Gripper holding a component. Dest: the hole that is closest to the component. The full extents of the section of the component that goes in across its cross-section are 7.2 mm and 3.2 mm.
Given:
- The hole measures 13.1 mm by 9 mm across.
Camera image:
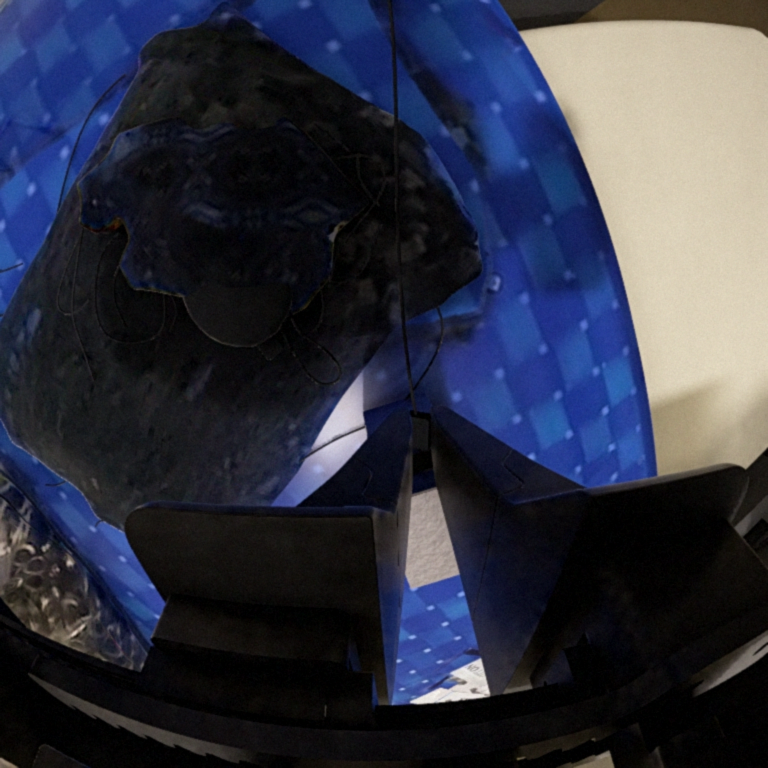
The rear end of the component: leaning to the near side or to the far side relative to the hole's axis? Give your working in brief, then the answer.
If it were straight, the component would be seen about 58° from end-on
It's seen about 55° from end-on
Its rear end leans 58 - 55 = 3° to the near side, so its leading end points to the far side
=> Near side
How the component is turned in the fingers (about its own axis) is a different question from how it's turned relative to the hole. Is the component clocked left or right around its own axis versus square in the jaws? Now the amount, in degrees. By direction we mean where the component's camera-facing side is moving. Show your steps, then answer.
Across its leading end, its midline runs from [407, 445] to [430, 450]
Square in the fingers, that would run from [406, 448] to [430, 447]
So it's rolled about 26° left
=> Left, 26°
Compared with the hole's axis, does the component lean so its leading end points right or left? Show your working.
Leading end at [418, 447]
50 mm back along its center line: [417, 269]
If it were straight, that would be at [371, 274]
The difference has a component of 45.9 px right
At about 4.2 px/mm, that's 45.9 / 4.2 = 10.9 mm
Its rear end leans asin(10.9 / 50) = 13° that way, so its leading end points left
=> Left
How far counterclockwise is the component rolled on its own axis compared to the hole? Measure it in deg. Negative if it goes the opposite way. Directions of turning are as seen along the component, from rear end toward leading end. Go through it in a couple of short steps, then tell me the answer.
Across its leading end, its midline runs from [407, 445] to [430, 450]
Matched to the hole, that would run from [406, 449] to [430, 446]
So it's rolled about 33° clockwise
=> -33
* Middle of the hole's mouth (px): [421, 461]
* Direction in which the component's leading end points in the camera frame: [0.04, 0.90, 0.43]
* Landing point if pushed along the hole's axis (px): [422, 460]
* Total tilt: 13°
